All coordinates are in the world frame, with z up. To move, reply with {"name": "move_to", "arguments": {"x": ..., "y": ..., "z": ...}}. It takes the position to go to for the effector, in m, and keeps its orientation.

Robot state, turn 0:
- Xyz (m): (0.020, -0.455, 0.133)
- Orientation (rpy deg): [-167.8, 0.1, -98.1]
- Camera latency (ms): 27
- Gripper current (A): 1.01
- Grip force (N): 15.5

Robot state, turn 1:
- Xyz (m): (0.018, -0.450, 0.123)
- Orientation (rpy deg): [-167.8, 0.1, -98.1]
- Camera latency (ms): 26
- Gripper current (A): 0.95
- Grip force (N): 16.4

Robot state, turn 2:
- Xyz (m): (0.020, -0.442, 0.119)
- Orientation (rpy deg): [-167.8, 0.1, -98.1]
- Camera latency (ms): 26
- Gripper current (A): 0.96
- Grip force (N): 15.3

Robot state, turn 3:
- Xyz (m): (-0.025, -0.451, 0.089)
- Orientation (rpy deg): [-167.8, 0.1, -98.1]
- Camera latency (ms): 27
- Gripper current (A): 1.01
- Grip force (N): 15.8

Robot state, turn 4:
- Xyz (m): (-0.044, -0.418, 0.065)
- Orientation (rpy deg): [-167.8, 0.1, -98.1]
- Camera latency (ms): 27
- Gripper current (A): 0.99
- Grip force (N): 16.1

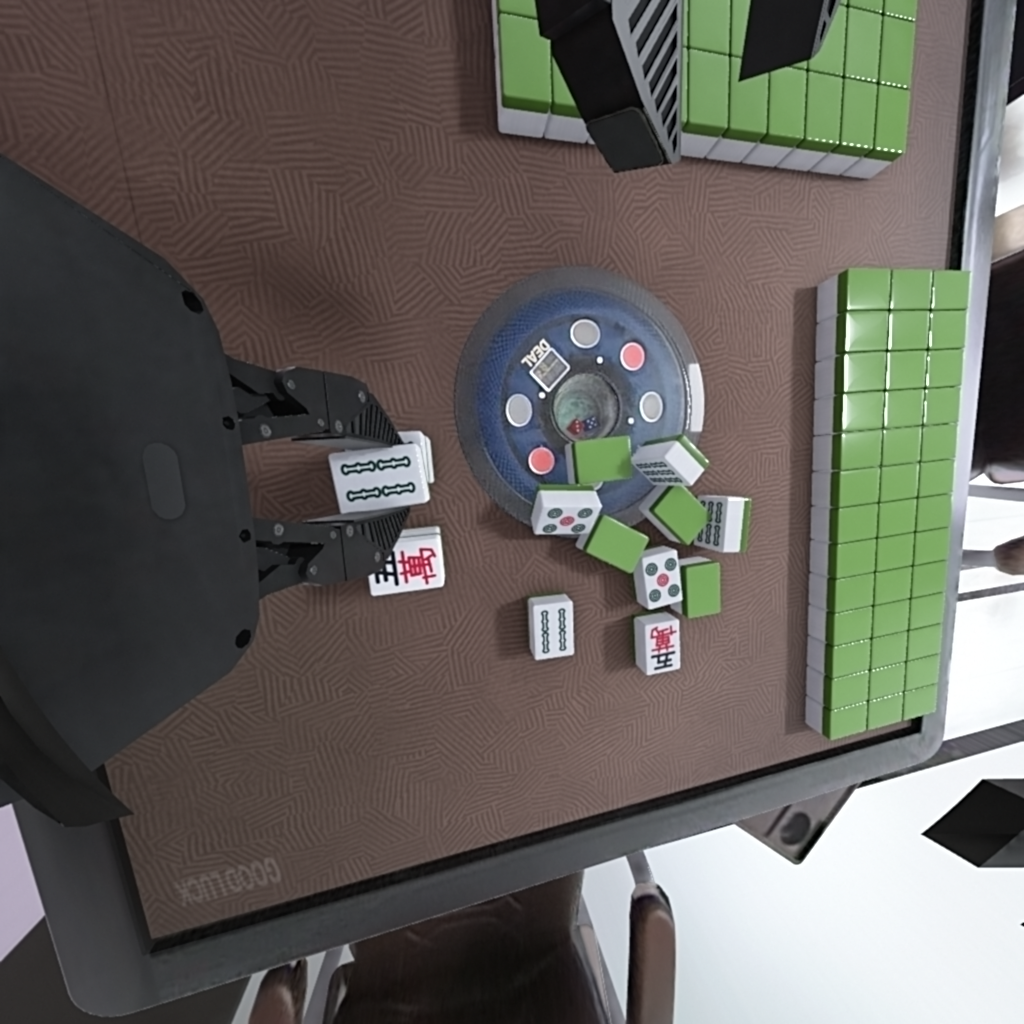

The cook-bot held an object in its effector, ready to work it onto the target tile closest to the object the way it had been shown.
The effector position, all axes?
(-0.044, -0.418, 0.065)

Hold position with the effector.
{"name": "move_to", "arguments": {"x": -0.044, "y": -0.418, "z": 0.065}}

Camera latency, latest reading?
27 ms

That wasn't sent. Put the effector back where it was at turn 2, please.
{"name": "move_to", "arguments": {"x": 0.020, "y": -0.442, "z": 0.119}}
